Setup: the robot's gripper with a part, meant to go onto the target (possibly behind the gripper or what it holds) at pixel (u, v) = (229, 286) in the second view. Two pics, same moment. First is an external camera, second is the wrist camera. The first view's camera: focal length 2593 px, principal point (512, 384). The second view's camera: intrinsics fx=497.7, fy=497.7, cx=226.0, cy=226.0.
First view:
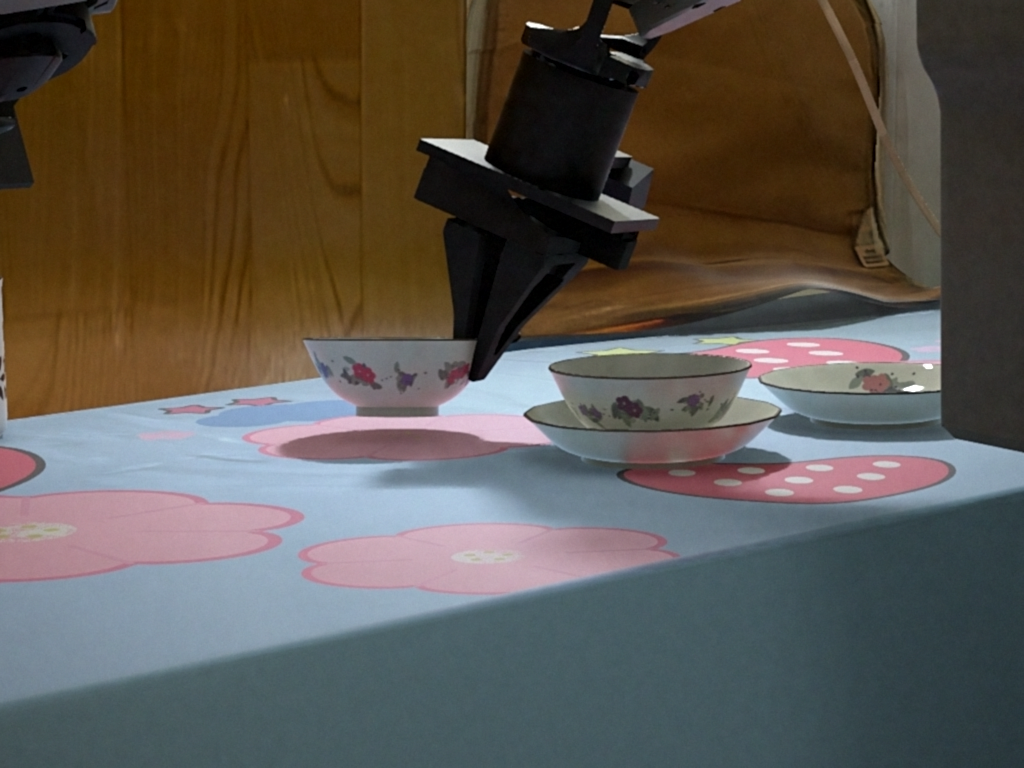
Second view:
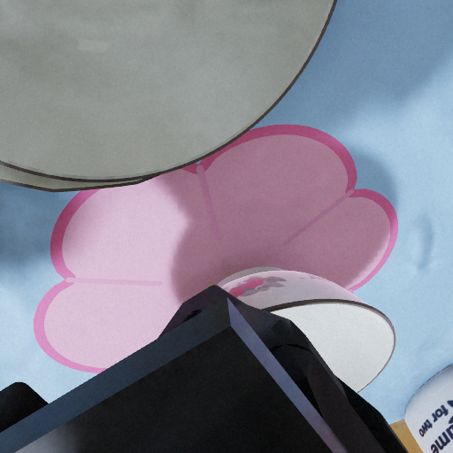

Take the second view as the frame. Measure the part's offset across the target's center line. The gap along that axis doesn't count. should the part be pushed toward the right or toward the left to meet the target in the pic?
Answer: toward the left
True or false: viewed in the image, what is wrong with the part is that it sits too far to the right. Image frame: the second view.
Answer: True
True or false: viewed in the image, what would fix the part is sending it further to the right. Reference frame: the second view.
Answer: False
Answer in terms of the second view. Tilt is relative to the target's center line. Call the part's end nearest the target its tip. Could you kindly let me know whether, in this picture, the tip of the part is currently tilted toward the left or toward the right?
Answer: The tip is tilted toward the right.
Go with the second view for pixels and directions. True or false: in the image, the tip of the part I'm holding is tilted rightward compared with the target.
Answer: True
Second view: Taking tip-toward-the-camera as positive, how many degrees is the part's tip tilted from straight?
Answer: 2 degrees
